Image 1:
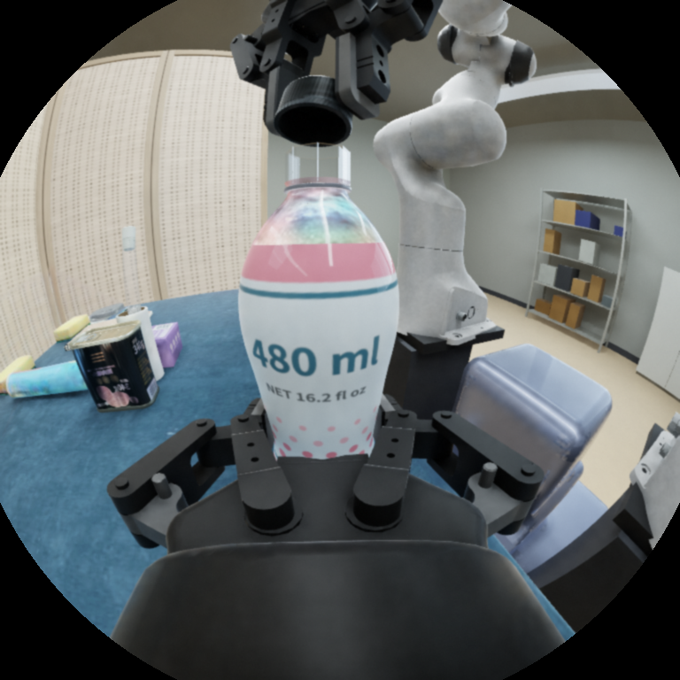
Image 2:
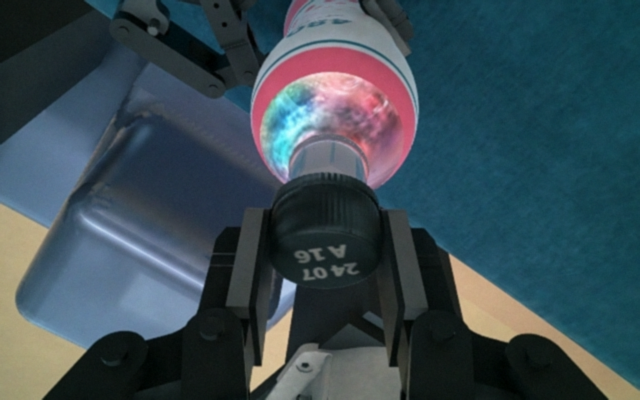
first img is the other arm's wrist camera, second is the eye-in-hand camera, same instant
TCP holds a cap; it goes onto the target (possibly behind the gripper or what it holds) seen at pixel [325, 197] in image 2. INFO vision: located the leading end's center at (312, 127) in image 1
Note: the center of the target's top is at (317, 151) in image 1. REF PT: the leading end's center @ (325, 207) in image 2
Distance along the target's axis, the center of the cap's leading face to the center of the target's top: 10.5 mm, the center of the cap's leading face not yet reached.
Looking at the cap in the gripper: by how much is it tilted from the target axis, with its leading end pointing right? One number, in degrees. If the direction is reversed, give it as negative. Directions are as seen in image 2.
-5
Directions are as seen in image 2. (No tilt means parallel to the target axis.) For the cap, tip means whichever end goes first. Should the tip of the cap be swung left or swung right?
It should be swung right.
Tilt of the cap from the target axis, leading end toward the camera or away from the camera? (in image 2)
Toward
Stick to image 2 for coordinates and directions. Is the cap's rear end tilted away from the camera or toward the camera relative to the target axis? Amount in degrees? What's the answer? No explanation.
Away, 17°
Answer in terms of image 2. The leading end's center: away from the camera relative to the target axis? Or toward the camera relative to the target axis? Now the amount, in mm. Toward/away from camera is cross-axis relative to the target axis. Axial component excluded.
Toward, 3.4 mm
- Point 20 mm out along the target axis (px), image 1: (318, 110)
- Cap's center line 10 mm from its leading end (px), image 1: (316, 110)
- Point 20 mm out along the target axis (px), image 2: (321, 237)
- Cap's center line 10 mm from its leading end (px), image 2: (325, 236)
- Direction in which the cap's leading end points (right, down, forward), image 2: [0.00, -0.78, 0.63]
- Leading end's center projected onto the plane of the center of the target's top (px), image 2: (327, 188)
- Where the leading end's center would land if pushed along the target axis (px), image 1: (311, 150)
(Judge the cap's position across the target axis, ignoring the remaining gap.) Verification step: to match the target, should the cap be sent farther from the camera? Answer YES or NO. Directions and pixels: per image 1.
YES
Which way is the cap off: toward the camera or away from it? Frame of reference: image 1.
Toward the camera, 2.4 mm.
